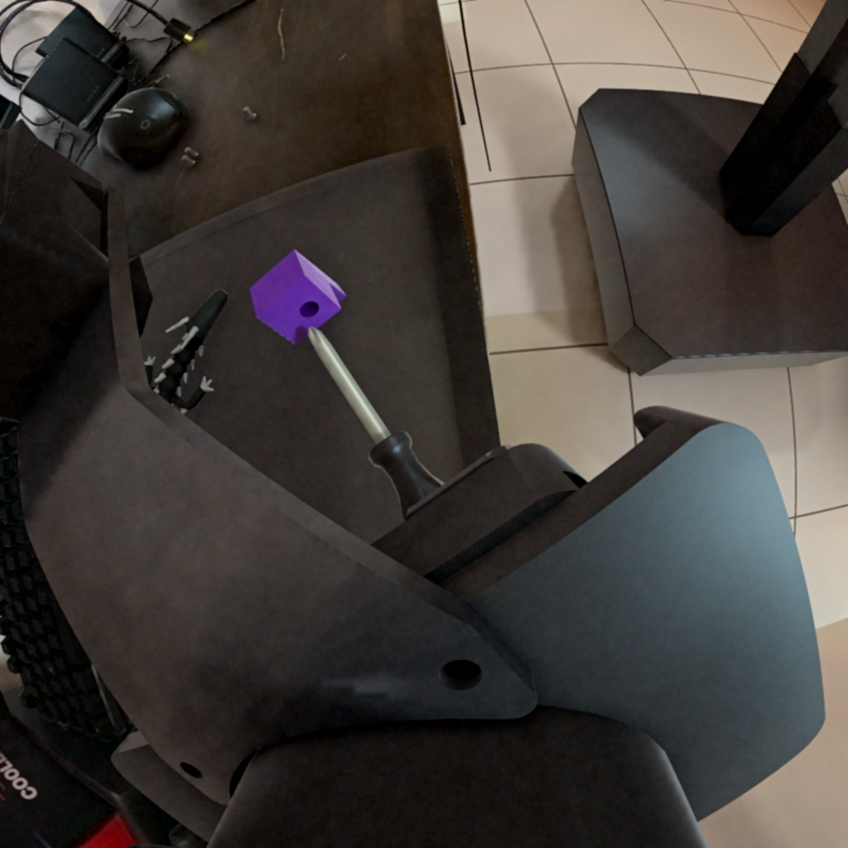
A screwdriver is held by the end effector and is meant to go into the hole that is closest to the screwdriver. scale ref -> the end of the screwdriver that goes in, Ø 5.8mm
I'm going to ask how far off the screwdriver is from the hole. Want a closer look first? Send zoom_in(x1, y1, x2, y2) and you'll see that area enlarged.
zoom_in(270, 280, 370, 380)
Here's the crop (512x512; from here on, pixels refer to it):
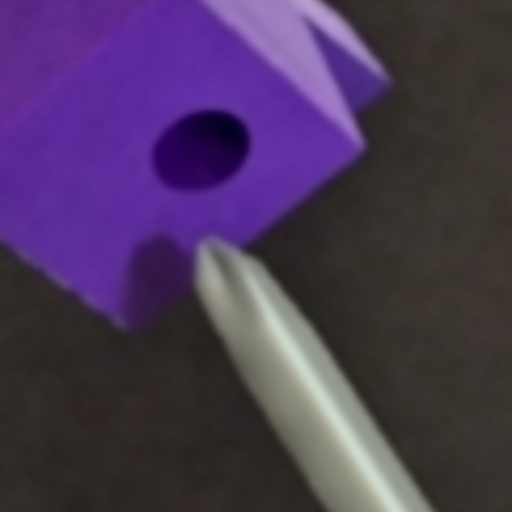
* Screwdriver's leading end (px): [207, 244]
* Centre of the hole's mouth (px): [201, 151]
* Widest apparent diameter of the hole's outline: 103 px
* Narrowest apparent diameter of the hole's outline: 78 px
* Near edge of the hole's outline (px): [187, 114]
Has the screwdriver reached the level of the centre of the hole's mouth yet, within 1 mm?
No
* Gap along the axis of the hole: 8.7 mm
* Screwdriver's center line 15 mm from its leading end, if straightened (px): [260, 383]
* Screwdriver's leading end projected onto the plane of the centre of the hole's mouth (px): [179, 171]
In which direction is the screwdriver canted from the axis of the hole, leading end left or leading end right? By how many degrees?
9.8 degrees left
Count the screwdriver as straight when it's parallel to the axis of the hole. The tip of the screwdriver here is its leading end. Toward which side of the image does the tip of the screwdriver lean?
Left
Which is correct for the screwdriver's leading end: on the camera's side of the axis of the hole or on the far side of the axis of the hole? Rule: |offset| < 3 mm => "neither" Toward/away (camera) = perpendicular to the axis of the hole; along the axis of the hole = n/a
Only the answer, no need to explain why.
neither
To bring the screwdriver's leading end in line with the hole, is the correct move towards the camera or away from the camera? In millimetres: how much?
1.1 mm towards
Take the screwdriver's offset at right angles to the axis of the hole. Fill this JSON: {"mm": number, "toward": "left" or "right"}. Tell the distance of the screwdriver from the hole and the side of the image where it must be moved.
{"mm": 2.0, "toward": "right"}
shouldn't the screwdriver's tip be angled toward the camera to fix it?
no
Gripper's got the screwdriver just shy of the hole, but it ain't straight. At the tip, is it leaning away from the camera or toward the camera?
Toward
